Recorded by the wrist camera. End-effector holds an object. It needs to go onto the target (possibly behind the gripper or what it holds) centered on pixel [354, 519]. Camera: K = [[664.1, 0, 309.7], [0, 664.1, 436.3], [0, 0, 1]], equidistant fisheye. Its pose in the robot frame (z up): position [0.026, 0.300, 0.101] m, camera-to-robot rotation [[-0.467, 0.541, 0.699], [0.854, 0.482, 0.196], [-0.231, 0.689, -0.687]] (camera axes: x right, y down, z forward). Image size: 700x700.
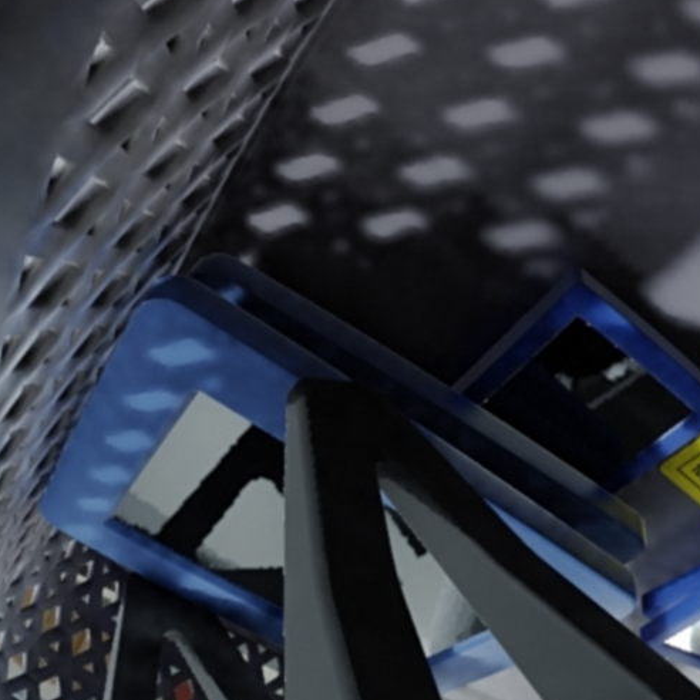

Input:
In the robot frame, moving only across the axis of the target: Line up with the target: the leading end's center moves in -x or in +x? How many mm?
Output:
+x, 2.0 mm
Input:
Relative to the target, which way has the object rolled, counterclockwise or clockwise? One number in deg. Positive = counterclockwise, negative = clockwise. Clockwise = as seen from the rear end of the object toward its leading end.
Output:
-4
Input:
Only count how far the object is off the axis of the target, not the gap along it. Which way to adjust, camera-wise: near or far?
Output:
Far.
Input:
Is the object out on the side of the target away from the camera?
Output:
No
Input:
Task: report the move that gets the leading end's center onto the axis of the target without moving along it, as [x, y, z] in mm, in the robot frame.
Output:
[2.0, 5.2, 0.0]
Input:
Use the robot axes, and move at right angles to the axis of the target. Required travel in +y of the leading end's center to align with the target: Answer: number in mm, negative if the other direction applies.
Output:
5.2
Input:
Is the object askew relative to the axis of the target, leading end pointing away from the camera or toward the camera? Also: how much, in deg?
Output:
0°
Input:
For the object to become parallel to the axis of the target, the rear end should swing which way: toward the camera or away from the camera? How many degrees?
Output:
0°
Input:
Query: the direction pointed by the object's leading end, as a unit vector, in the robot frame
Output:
[0.01, -0.02, -1.00]
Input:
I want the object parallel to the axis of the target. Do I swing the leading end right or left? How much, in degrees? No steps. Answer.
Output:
Right, 1°
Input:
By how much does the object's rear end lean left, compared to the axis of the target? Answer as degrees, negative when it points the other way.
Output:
-1
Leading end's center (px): [328, 539]
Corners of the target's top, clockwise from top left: [192, 260], [657, 548], [444, 663], [89, 486]
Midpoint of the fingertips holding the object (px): [222, 500]
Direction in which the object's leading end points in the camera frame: [0.21, -0.69, 0.69]
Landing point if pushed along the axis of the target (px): [338, 504]
